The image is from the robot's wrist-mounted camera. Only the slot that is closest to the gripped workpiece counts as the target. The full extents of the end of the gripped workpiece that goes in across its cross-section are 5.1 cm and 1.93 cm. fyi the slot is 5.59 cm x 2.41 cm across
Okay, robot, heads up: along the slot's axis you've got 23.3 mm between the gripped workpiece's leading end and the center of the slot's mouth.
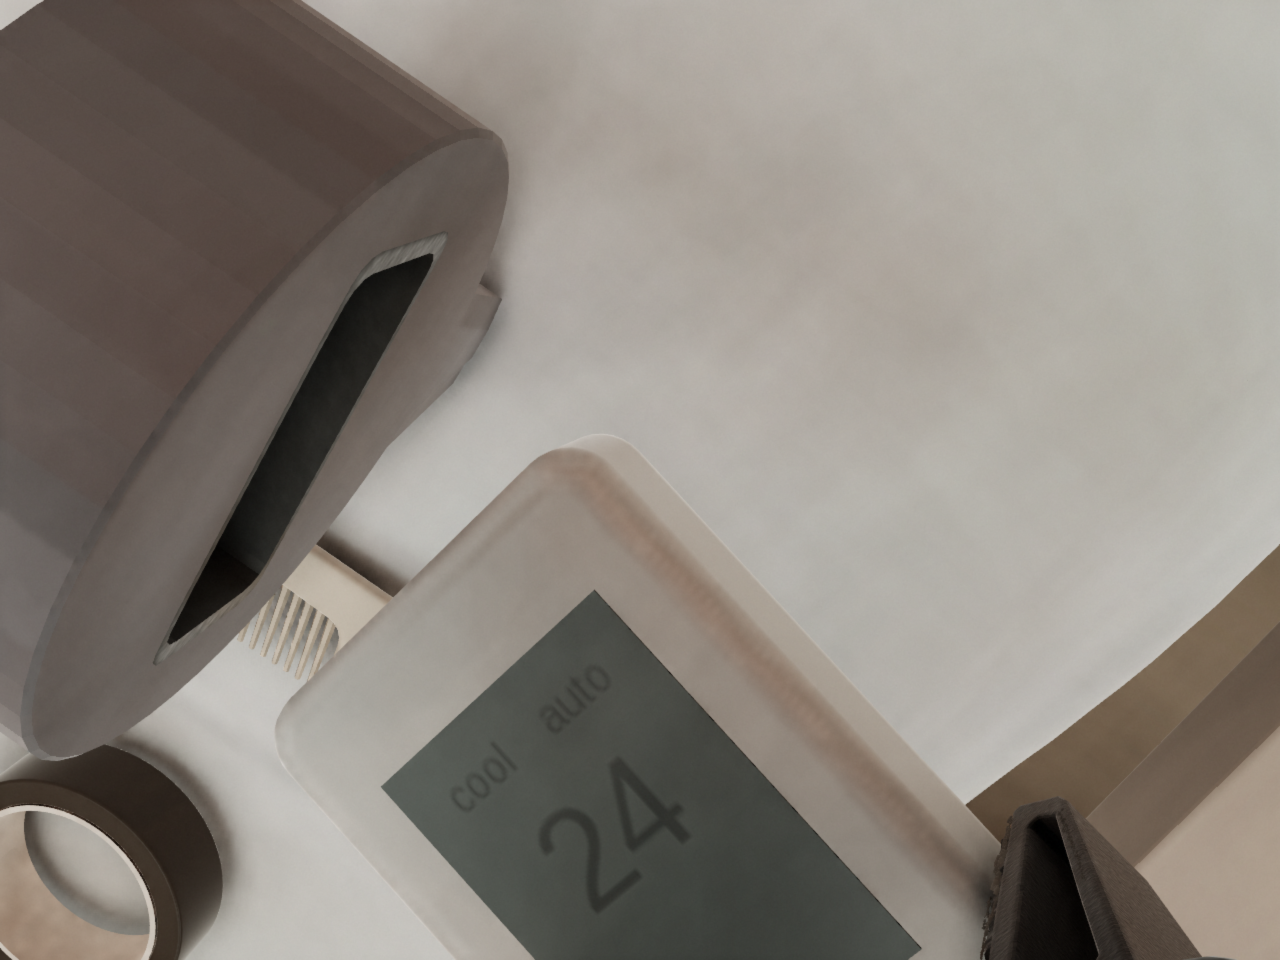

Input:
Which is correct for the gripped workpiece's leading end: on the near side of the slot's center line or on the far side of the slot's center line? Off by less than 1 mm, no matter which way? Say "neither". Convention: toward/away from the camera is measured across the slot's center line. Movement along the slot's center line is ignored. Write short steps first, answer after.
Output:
Leading end at (429, 571), slot at (300, 451)
Gap along the axis ≈ 23.3 mm
Pushed straight in, it lands at (258, 453)
Its miss has a component of 32.3 px to the near side
Scale that way ≈ 2.17 px/mm
Offset = 32.3 / 2.17 = 14.9 mm
=> Near side
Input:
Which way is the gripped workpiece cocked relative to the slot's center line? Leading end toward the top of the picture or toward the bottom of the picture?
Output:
Up
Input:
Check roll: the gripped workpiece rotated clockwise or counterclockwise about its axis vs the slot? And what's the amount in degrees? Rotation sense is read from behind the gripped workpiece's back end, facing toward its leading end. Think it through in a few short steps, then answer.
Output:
Across its leading end, its midline runs from (296, 700) to (574, 430)
Matched to the slot, that would run from (309, 692) to (565, 434)
So it's rolled about 7° clockwise
=> 7 degrees clockwise
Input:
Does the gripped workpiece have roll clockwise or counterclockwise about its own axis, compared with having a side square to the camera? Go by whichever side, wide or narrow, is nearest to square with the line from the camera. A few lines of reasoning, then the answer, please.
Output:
Across its leading end, its midline runs from (296, 700) to (574, 430)
Square to the camera, that would run from (265, 716) to (584, 433)
So it's rolled about 25° counterclockwise
=> Counterclockwise
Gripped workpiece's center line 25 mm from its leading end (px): (580, 738)
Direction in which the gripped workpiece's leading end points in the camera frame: [-0.68, -0.74, 0.04]
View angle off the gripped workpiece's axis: 84 degrees
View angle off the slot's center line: 76 degrees
